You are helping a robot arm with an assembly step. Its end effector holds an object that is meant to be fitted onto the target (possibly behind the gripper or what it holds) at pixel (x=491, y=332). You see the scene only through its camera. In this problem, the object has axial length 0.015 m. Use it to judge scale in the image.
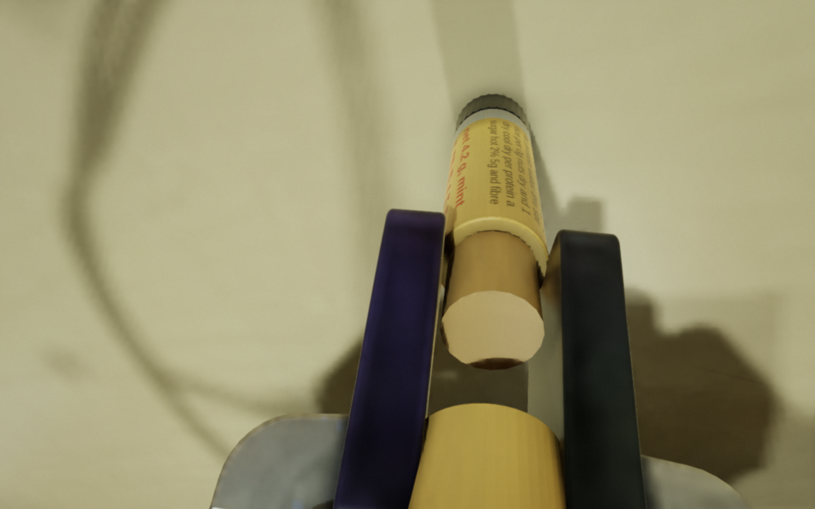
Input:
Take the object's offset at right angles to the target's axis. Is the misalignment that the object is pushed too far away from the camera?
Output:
Yes
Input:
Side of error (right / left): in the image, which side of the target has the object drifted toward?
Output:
Left
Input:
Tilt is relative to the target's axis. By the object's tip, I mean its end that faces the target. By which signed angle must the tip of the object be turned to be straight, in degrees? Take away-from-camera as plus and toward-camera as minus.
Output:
+3°
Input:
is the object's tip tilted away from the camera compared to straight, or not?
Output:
no
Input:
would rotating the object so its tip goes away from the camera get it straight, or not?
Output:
yes
